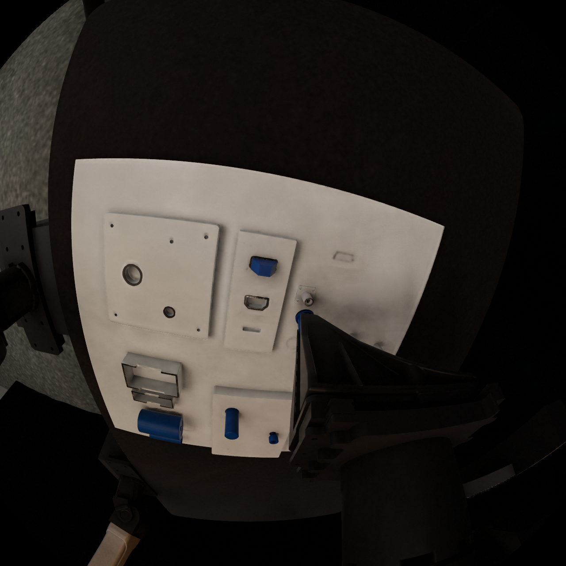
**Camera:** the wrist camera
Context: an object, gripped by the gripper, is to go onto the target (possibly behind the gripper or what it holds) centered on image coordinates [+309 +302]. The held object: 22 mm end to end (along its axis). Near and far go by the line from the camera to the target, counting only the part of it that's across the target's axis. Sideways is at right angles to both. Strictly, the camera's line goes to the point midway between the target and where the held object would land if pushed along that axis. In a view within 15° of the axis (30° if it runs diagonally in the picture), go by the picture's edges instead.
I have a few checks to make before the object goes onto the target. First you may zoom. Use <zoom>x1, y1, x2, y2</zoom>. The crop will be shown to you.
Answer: <zoom>240, 250, 340, 350</zoom>
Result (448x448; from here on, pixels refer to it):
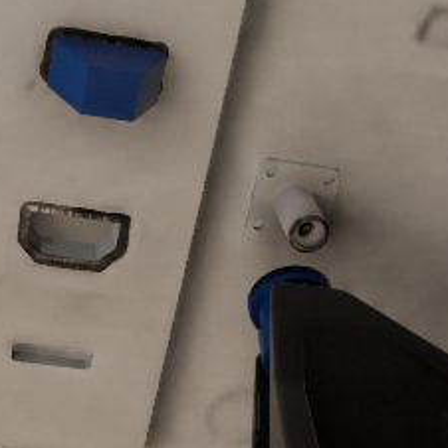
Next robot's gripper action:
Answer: Swing the object's rear end 6° right and 9° towards the camera, pivoting on its leading end. Move the object 7.8 mm right and 10.0 mm away from the camera. Then guide it straight on.
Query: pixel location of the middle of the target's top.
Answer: [309, 235]
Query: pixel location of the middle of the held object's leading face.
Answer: [289, 296]
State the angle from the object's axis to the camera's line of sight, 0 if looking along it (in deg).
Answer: 42
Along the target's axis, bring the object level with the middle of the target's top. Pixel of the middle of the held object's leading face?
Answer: [254, 210]
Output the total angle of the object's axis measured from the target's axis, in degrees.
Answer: 11
